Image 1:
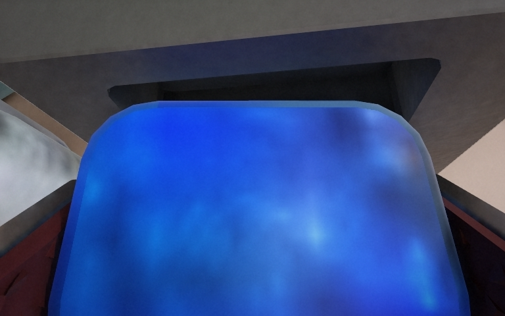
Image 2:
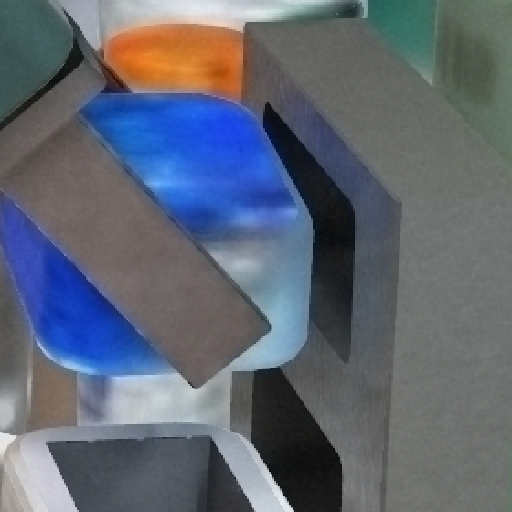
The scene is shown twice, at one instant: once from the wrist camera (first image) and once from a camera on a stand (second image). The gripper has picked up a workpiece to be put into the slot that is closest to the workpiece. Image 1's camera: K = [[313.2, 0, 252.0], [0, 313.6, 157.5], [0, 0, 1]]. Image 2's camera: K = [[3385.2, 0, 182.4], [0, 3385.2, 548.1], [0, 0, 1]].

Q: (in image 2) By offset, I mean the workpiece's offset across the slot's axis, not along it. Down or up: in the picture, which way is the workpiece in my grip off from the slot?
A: up
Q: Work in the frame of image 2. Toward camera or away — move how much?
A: 3.3 mm toward the camera.
